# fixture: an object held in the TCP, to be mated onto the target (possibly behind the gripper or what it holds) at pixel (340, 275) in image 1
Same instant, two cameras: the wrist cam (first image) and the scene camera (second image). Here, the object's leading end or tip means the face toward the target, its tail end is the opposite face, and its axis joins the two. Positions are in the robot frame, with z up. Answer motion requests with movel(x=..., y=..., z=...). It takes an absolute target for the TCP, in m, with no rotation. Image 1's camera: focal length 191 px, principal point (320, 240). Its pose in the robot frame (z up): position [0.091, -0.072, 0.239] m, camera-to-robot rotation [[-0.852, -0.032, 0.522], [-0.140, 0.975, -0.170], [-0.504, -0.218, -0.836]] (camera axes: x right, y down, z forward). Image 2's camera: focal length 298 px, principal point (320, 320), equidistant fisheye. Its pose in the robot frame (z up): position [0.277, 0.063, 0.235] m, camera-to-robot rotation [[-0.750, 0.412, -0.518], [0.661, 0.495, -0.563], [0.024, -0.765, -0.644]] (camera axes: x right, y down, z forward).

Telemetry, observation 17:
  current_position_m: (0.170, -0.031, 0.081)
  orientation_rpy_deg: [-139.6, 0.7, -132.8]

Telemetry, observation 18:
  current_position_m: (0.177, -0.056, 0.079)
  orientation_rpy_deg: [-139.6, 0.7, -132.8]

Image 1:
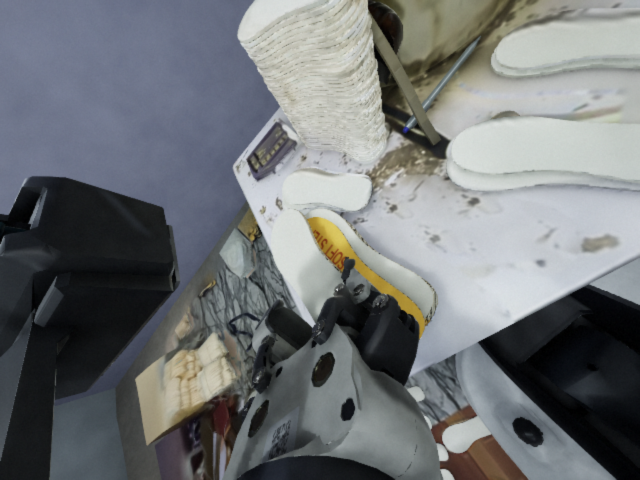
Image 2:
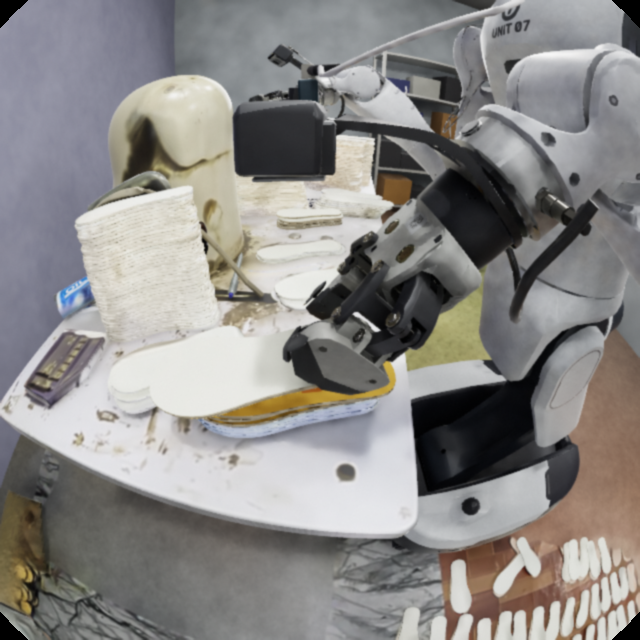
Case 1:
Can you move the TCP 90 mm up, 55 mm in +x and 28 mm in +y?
movel(x=0.232, y=-0.028, z=0.169)
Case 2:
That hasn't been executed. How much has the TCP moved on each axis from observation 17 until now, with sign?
(0.007, -0.025, -0.002)
